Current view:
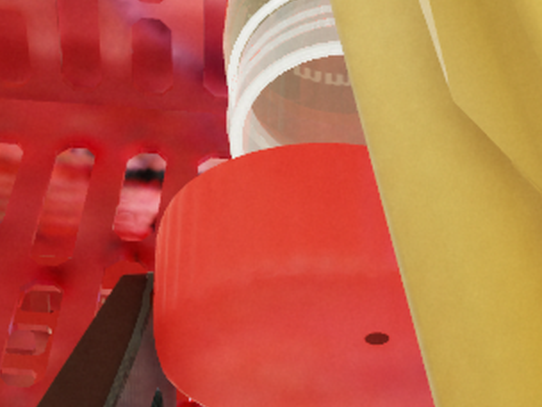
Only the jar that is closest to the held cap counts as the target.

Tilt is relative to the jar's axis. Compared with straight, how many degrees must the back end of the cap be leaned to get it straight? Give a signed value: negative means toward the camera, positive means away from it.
-14.1°

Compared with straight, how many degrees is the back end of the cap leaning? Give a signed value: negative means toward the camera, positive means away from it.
+14.1°

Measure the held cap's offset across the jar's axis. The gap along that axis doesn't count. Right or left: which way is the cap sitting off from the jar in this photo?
left

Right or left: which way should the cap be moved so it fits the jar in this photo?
right

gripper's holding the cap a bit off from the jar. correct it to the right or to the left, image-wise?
to the right
